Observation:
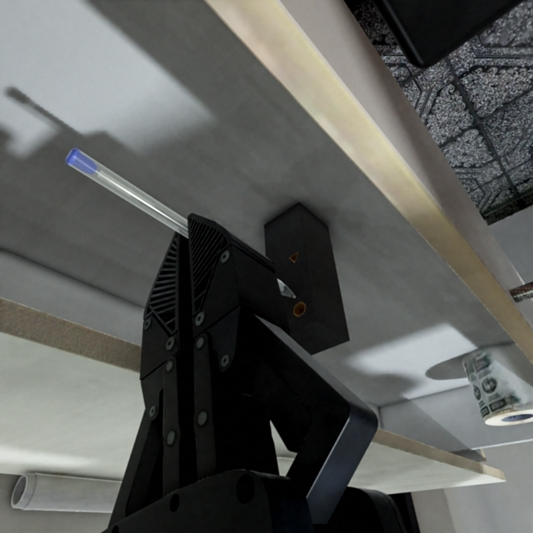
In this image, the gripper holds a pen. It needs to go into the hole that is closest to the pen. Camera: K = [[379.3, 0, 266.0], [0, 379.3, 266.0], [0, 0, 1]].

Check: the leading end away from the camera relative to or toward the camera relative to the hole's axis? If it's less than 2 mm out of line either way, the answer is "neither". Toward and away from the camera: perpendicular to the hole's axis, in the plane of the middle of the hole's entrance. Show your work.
Leading end at [295, 297], hole at [299, 309]
Gap along the axis ≈ 14.2 mm
Pushed straight in, it lands at [308, 305]
Its miss has a component of 6.4 px toward the camera
Scale that way ≈ 1.11 px/mm
Offset = 6.4 / 1.11 = 5.8 mm
So: Toward

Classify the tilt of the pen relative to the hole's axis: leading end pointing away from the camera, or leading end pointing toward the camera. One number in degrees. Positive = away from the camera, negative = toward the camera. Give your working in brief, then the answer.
Leading end at [295, 297]
50 mm back along its center line: [237, 260]
If it were straight, that would be at [237, 262]
The difference has a component of 1.3 px away from the camera
At about 1.01 px/mm, that's 1.3 / 1.01 = 1.3 mm
Its back end leans asin(1.3 / 50) = 1° that way, so its leading end points toward the camera
So: -1
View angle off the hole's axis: 45 degrees
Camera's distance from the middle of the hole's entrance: 25.2 cm
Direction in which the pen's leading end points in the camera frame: [0.68, 0.45, 0.59]
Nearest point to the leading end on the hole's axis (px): [285, 301]
